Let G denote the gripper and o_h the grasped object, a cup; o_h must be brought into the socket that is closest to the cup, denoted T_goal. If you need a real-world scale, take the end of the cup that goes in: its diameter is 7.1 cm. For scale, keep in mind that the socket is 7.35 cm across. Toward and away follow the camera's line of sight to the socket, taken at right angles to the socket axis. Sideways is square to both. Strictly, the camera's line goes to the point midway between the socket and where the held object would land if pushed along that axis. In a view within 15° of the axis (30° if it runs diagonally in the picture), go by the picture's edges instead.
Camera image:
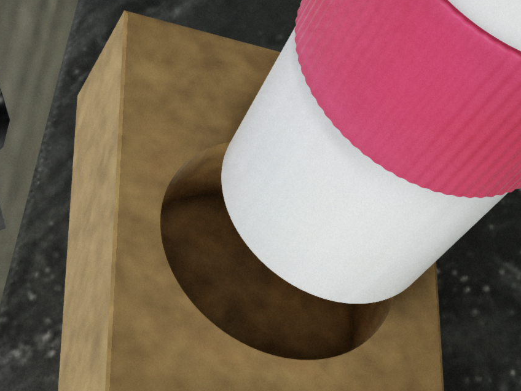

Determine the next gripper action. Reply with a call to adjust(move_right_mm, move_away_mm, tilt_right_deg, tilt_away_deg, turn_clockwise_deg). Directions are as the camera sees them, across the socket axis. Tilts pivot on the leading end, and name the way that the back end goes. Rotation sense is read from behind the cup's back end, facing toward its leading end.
adjust(-3.4, -19.4, 0, -3, 0)
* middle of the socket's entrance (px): (280, 246)
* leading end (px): (324, 209)
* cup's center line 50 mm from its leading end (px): (403, 107)
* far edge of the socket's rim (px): (337, 172)
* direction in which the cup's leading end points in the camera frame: [-0.42, 0.55, 0.72]
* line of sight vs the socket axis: 40 degrees
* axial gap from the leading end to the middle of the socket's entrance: 2.8 mm
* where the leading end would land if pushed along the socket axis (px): (320, 214)
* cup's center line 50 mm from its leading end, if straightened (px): (398, 112)
